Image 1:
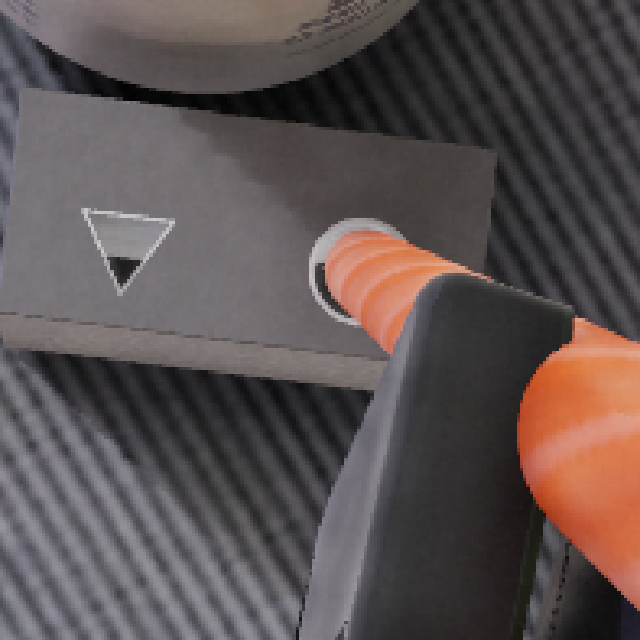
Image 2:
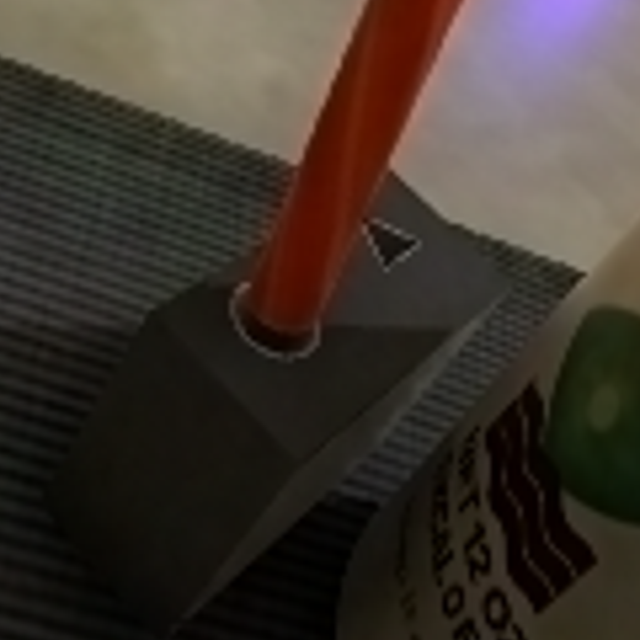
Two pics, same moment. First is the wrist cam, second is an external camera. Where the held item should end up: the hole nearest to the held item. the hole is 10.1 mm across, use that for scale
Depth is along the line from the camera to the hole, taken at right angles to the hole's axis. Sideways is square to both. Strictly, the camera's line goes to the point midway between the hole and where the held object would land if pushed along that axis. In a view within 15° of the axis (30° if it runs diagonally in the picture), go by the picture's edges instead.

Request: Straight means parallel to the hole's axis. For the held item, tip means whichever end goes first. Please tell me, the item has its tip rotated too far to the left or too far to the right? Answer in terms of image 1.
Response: Too far to the right.

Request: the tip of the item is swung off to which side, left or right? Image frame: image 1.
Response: right

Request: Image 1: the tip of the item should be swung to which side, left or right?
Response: left

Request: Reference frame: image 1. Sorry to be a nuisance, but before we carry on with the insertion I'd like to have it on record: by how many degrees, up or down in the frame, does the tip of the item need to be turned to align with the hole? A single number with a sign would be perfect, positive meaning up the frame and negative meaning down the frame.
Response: -8.9°

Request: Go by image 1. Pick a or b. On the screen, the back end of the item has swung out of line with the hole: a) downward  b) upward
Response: a
